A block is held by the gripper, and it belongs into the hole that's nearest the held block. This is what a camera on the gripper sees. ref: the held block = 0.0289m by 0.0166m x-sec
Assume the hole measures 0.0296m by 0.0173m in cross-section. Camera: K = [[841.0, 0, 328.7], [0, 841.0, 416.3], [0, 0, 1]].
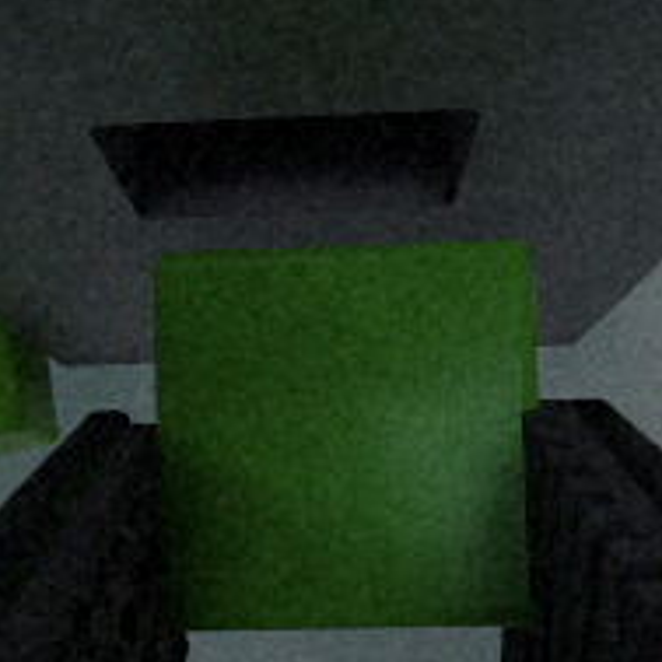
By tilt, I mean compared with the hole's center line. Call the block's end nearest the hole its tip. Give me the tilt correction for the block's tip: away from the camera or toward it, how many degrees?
Away from the camera, 6°

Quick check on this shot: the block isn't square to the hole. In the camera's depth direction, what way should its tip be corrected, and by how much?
Away from the camera, 6°

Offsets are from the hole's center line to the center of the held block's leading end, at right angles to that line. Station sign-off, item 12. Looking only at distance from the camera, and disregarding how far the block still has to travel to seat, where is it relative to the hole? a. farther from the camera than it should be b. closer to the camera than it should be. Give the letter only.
a

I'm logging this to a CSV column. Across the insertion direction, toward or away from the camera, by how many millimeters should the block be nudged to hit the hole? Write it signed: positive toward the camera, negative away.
2

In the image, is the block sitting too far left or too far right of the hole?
Right

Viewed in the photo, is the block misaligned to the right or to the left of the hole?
Right

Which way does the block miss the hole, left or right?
right
